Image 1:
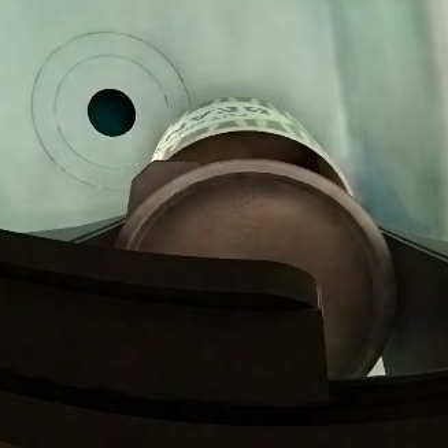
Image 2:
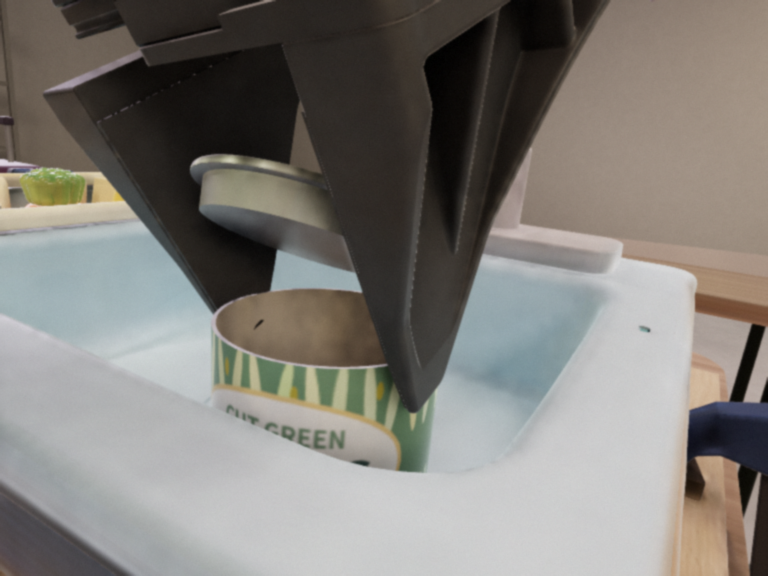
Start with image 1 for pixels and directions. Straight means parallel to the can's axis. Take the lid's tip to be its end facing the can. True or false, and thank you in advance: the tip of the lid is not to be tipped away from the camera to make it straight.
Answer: True
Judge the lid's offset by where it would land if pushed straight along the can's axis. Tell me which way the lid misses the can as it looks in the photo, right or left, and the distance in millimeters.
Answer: Left, 1.3 millimeters
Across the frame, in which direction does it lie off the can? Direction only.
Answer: left
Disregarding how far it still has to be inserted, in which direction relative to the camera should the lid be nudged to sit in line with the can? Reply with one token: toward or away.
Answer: toward
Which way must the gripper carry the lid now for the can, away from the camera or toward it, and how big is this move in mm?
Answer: Toward the camera, 7.4 mm.
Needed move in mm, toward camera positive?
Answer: 7.4 mm
